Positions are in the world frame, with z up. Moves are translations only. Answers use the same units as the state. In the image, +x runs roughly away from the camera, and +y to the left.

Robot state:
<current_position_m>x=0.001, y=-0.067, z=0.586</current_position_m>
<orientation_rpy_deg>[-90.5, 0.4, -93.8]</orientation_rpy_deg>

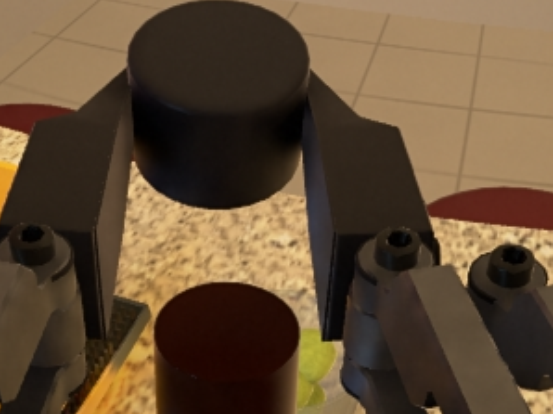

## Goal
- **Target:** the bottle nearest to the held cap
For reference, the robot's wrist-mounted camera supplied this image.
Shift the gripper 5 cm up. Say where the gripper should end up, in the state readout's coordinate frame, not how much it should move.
x=0.001, y=-0.067, z=0.636
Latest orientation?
[-90.5, 0.4, -93.8]
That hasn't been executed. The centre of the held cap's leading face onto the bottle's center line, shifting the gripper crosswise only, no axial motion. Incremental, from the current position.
x=-0.015, y=-0.001, z=0.000
